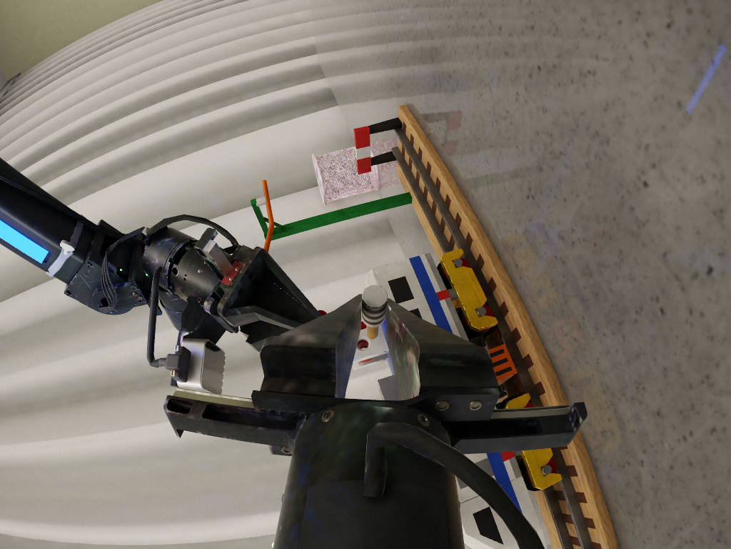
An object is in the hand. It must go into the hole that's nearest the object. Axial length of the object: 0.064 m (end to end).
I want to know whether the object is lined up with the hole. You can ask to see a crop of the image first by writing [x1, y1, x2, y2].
[330, 290, 430, 390]
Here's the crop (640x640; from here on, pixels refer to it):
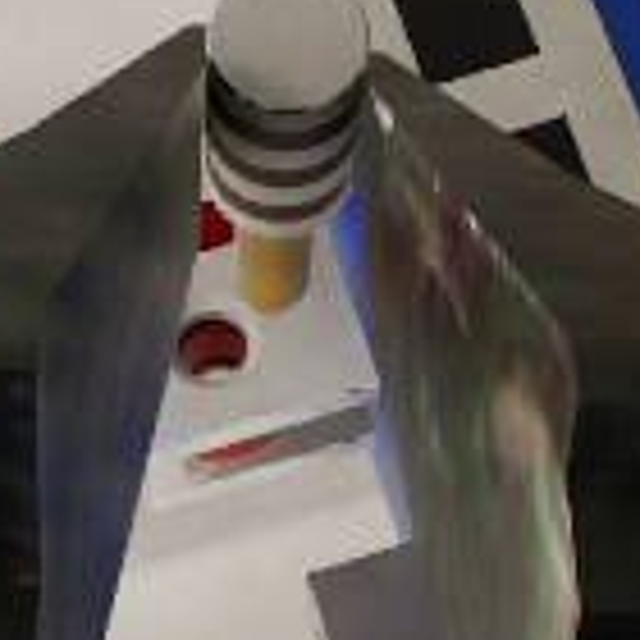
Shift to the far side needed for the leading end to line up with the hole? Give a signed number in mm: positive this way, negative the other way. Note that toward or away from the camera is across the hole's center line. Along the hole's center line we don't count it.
2.3
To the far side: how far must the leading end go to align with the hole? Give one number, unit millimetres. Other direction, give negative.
2.3
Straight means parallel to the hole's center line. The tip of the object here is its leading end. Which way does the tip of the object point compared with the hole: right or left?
Left
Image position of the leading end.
(269, 302)
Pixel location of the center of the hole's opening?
(211, 341)
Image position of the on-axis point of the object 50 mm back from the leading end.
(283, 105)
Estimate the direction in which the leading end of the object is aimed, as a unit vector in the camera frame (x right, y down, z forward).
[-0.01, 0.51, 0.86]
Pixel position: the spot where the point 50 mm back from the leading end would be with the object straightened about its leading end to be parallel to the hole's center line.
(268, 113)
